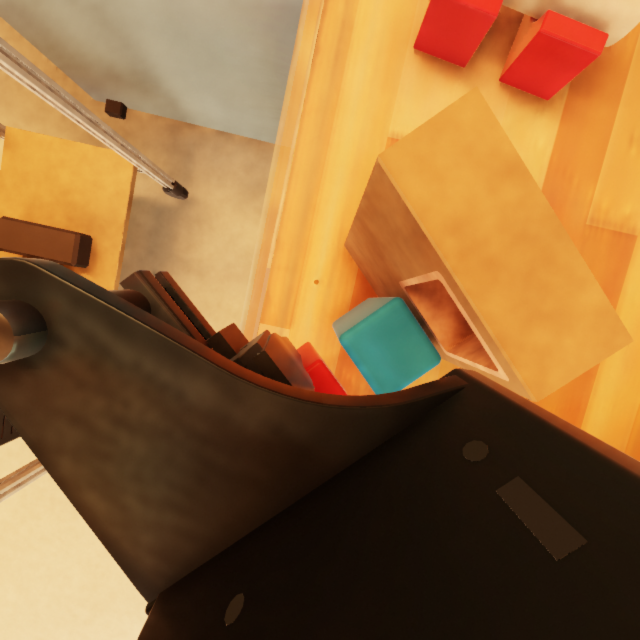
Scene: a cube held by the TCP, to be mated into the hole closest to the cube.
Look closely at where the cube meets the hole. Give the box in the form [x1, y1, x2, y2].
[250, 210, 560, 520]
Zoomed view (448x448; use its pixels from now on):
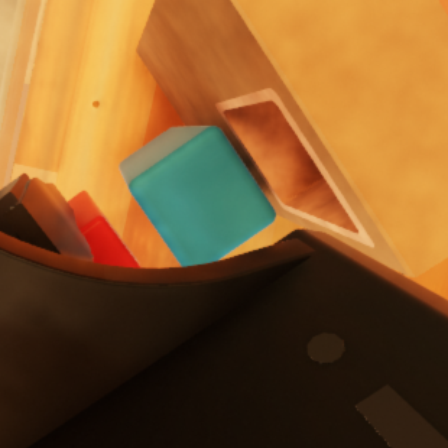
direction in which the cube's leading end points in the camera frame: [0.80, -0.59, 0.06]
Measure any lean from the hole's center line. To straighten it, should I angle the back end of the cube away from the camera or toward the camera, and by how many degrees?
Away from the camera, 5 degrees
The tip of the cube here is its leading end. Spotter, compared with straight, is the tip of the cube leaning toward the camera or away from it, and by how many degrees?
Away from the camera, 5°
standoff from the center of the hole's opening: 3.80 cm
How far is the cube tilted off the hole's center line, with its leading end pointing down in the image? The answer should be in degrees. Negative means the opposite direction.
-4
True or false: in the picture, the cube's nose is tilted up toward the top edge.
True
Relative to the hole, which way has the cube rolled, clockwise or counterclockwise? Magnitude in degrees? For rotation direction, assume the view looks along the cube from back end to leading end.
clockwise, 7°
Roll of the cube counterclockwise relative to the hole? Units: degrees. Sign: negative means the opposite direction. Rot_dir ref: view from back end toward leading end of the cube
-7
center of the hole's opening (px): (279, 161)
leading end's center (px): (128, 248)
